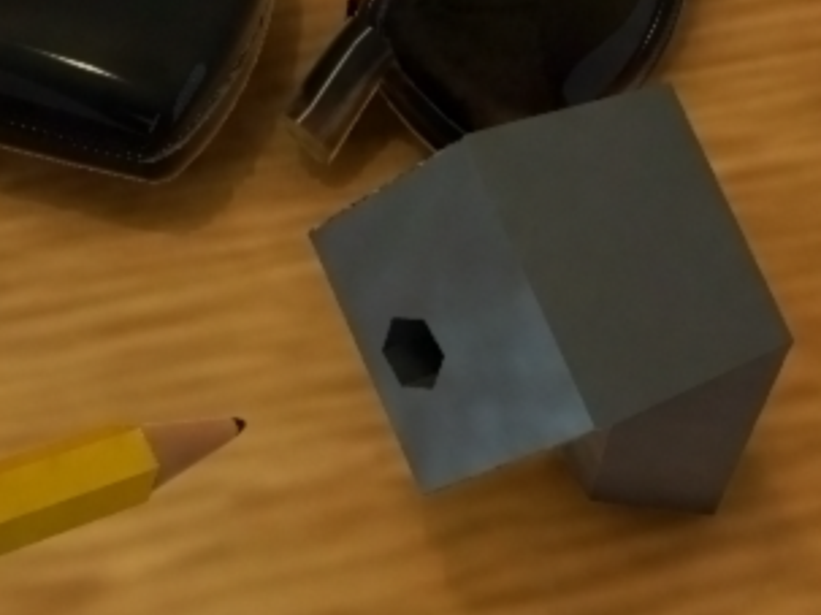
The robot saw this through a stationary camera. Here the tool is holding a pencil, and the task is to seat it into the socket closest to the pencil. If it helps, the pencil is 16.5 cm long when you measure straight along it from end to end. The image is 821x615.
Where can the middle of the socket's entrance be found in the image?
(412, 353)

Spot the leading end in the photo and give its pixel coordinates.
(243, 423)

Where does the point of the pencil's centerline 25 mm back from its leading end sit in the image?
(36, 494)

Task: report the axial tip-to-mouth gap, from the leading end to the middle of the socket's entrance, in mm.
25.9 mm

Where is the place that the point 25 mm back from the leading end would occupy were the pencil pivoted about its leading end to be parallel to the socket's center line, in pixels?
(30, 503)

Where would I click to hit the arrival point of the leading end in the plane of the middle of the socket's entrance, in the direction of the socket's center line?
(423, 355)

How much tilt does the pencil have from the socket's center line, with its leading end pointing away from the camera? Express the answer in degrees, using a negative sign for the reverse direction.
3

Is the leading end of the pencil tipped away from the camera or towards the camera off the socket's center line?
away

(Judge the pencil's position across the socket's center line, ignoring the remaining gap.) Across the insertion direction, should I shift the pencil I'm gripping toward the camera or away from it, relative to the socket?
I should shift it away from the camera.

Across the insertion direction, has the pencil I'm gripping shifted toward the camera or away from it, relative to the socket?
It has shifted toward the camera.

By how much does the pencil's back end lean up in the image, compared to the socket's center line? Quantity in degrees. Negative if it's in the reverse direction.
1

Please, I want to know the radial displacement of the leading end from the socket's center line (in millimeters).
1.5 mm
